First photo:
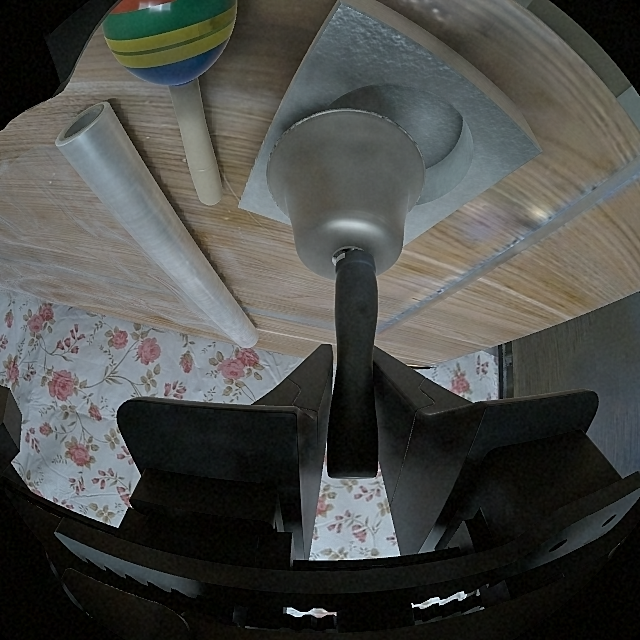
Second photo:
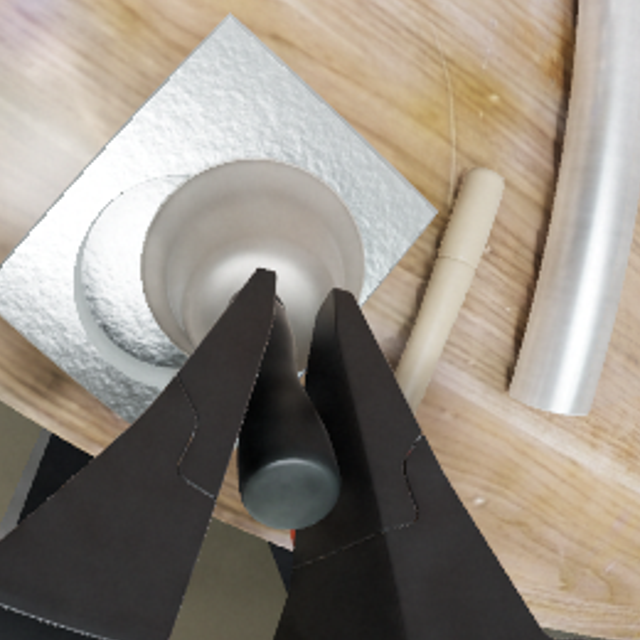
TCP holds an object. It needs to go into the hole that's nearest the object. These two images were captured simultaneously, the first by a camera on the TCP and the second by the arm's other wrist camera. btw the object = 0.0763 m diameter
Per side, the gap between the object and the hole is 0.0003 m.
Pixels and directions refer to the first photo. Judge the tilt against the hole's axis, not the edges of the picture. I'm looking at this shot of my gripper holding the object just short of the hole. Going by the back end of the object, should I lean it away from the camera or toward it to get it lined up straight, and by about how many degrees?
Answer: Away from the camera, 8.0°
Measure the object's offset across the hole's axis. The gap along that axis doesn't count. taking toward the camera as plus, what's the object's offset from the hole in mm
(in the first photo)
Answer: -10.4 mm
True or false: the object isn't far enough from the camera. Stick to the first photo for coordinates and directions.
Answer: False
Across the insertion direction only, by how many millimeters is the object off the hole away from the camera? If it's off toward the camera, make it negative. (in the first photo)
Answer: +10.4 mm
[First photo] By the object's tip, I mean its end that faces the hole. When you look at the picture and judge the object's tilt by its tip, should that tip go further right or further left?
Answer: The tip should go further right.
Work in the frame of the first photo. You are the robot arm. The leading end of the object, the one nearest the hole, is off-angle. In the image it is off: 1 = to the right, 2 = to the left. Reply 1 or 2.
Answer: 2
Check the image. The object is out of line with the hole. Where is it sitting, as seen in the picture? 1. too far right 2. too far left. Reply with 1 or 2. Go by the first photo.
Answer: 2
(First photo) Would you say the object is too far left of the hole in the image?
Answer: Yes
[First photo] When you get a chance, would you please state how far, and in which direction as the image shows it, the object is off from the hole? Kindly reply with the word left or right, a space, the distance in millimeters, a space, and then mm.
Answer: left 21.5 mm
